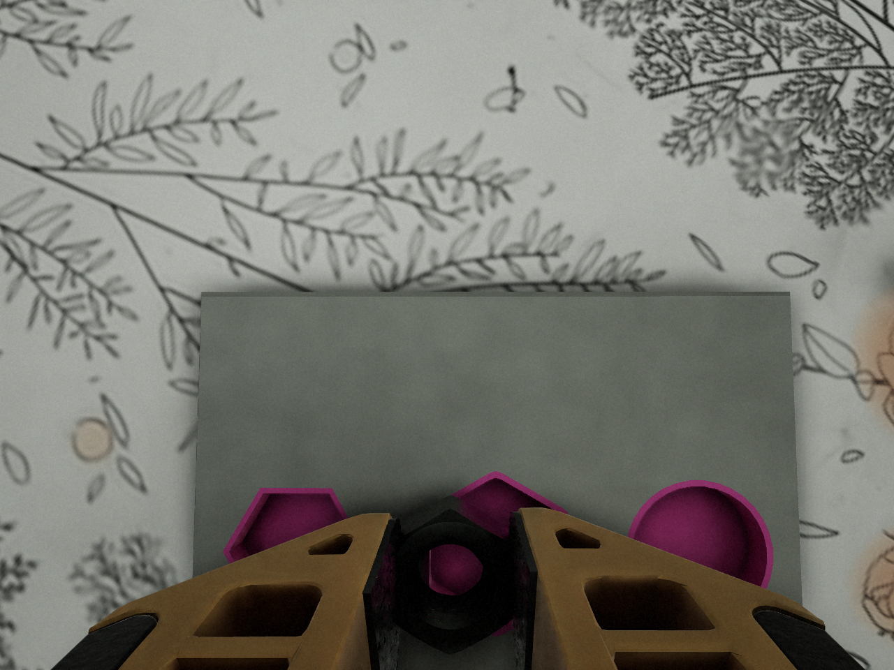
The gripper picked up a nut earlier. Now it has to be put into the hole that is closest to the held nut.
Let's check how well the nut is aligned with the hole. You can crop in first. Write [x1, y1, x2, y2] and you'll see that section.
[250, 300, 620, 670]
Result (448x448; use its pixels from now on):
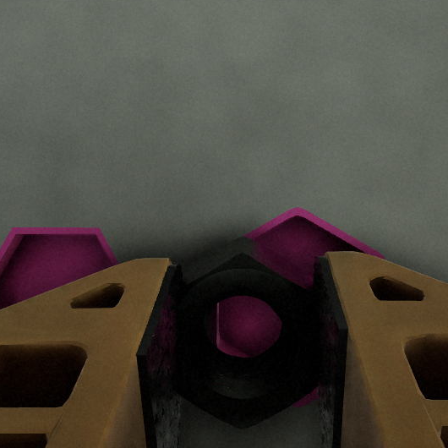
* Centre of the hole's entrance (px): (297, 306)
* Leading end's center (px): (243, 314)
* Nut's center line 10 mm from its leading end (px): (242, 342)
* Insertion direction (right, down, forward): [0.02, 0.08, 1.00]
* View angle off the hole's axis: 14.6 deg
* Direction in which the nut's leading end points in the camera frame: [0.02, 0.03, 1.00]

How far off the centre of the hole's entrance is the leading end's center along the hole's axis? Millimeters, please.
Hard to tell from nearly end-on: about 0 to 9 mm. A look from the side would settle it.
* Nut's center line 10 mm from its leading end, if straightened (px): (242, 338)
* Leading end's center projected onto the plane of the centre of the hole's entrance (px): (243, 307)

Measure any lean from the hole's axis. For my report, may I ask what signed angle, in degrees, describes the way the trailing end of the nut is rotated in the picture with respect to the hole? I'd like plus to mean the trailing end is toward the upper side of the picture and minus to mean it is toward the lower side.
-2.7°

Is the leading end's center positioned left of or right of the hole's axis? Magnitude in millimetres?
7.0 mm left

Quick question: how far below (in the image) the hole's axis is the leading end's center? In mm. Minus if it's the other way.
+0.1
